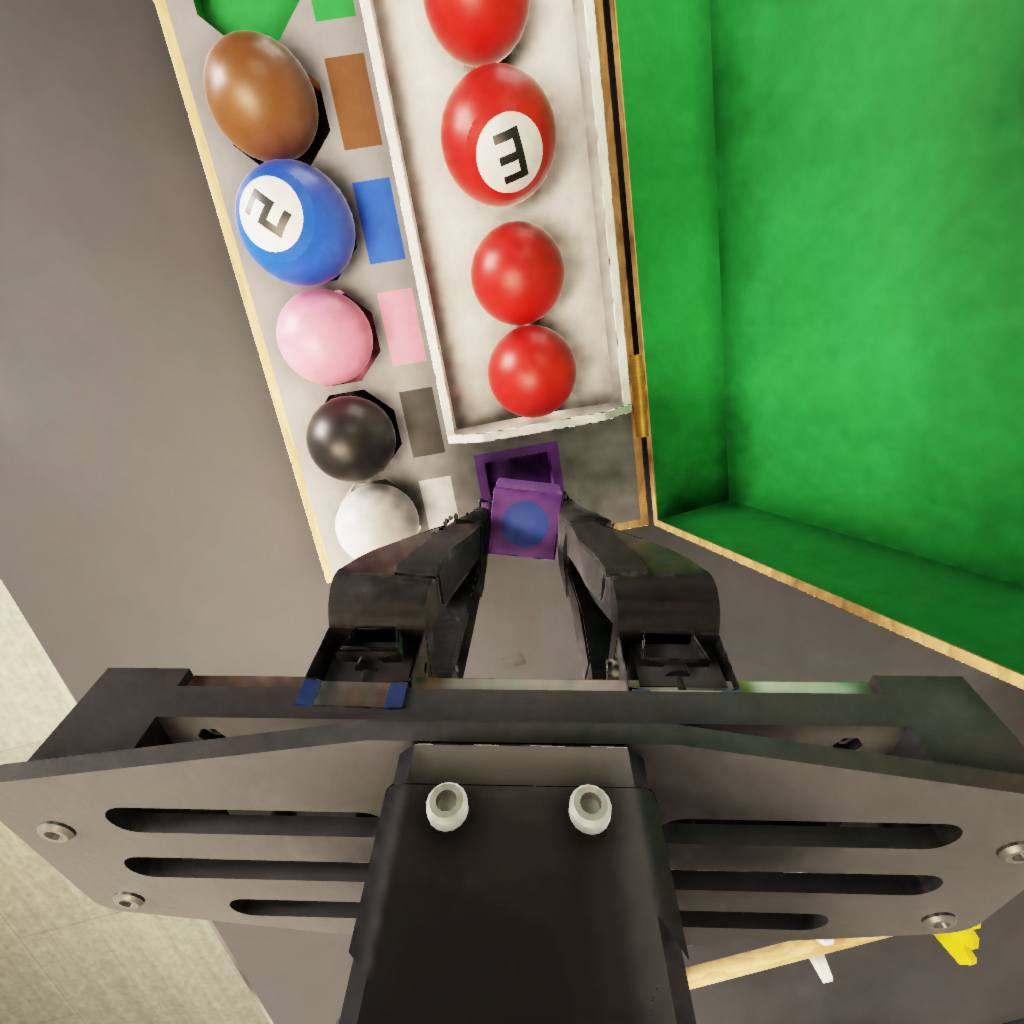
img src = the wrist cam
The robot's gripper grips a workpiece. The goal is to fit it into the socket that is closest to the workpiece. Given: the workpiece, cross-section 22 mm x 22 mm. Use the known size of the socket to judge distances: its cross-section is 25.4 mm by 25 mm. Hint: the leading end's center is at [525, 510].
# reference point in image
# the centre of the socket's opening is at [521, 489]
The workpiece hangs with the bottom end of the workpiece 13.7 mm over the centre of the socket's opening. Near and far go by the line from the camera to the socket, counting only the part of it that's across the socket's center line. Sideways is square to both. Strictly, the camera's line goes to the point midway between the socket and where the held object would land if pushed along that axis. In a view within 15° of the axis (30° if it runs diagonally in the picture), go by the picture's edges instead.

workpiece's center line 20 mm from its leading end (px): [524, 523]

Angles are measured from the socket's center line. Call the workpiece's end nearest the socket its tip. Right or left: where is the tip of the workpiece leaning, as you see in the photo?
right

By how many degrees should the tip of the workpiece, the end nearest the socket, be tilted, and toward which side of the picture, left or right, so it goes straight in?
4° to the left

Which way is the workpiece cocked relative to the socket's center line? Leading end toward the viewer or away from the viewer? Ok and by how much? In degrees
away, 6 degrees

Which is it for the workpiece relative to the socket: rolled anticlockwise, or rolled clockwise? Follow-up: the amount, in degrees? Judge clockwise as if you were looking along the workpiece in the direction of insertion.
clockwise, 15 degrees

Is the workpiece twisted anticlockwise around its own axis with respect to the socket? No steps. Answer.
no

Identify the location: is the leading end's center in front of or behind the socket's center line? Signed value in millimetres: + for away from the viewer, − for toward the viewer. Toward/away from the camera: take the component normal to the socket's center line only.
4.4

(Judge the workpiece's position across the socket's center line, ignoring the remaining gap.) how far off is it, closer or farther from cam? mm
farther, 4.4 mm
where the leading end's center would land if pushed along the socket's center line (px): [521, 500]
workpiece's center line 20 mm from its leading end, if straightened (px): [531, 527]

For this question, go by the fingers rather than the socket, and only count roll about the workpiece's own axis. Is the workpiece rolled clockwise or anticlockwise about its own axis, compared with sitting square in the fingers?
clockwise
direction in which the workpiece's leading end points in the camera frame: [0.03, -0.20, 0.98]
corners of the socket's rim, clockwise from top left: [484, 462], [550, 452], [558, 514], [494, 524]
